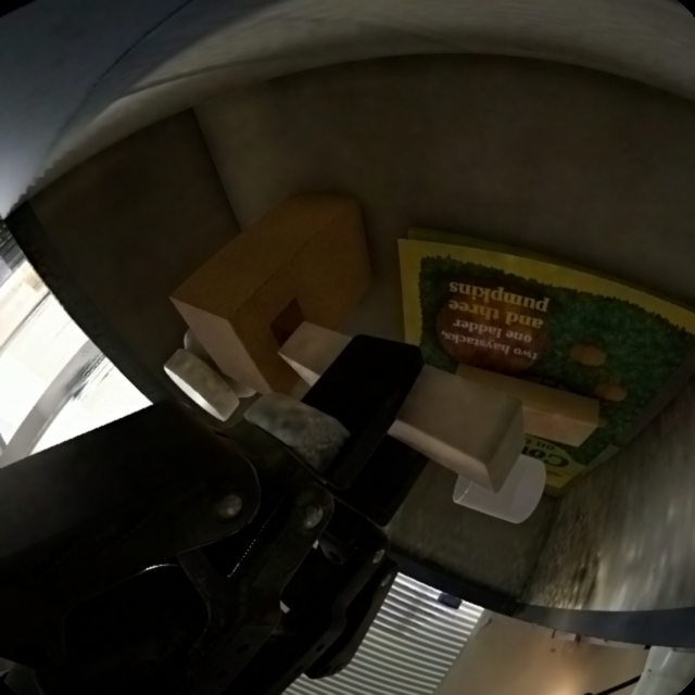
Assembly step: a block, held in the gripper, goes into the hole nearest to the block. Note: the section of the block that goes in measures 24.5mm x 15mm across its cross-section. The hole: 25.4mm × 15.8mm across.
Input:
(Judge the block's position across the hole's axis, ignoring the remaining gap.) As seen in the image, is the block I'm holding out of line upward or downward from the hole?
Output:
downward

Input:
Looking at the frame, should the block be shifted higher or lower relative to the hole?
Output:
Higher

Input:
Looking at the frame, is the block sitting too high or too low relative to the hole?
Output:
Too low

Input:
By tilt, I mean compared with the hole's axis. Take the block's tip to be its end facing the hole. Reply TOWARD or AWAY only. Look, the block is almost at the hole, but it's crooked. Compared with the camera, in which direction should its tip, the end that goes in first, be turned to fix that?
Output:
TOWARD

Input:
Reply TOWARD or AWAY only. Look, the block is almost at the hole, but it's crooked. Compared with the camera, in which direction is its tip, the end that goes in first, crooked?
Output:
AWAY

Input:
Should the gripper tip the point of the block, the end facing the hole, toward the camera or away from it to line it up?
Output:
Toward the camera

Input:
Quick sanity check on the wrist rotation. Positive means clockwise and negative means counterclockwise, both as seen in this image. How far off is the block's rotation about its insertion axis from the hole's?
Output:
-8°

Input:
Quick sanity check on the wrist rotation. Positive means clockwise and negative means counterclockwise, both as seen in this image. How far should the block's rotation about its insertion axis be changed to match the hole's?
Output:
8°

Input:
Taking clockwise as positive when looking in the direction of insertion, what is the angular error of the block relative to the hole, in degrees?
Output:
-8°

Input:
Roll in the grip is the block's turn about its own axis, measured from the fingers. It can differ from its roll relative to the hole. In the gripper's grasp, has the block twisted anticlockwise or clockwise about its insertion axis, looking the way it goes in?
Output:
Anticlockwise

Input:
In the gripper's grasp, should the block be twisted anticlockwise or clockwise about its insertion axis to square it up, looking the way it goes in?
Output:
Clockwise
